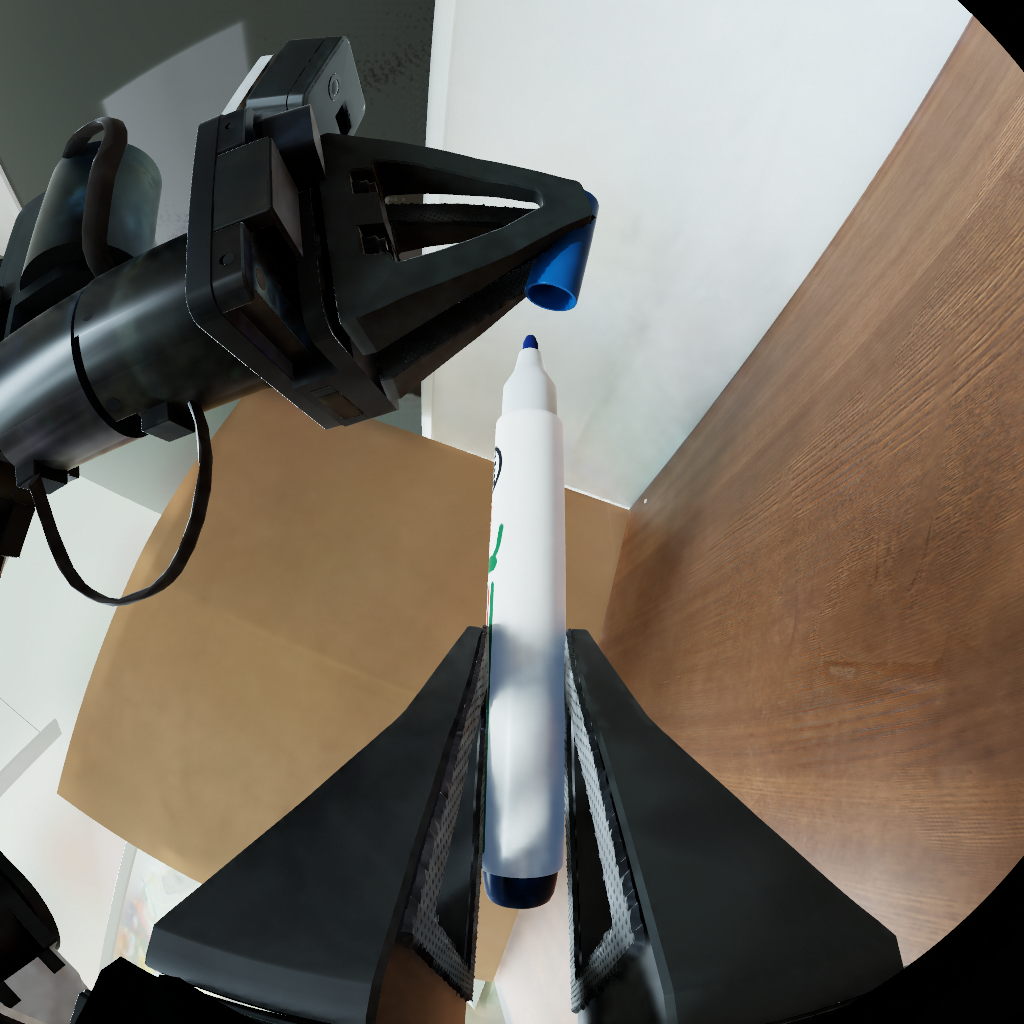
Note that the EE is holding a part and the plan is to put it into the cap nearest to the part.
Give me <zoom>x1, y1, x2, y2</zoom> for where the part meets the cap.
<zoom>420, 200, 710, 490</zoom>
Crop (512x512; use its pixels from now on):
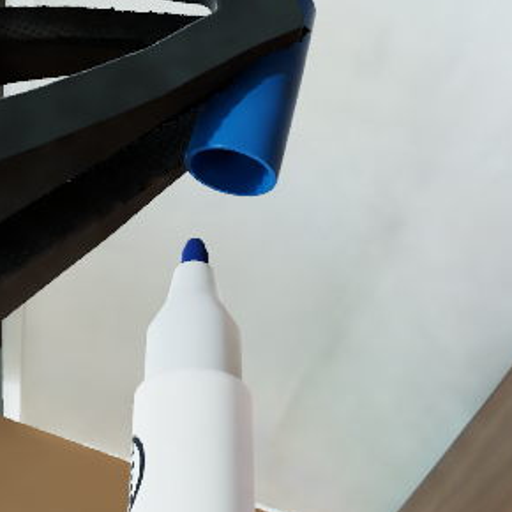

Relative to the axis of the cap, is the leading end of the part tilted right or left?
Left

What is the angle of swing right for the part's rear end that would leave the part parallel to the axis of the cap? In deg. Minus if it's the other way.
-11

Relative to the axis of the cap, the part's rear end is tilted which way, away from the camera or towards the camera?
Towards

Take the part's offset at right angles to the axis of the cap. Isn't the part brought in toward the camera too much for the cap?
Yes

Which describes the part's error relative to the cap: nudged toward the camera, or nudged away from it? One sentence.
It's nudged toward the camera.

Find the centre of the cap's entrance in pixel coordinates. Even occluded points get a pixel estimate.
(230, 171)

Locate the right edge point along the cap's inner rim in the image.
(271, 183)

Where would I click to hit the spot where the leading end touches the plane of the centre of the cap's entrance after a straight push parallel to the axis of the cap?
(222, 143)

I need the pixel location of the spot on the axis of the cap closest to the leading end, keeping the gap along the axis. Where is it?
(204, 265)
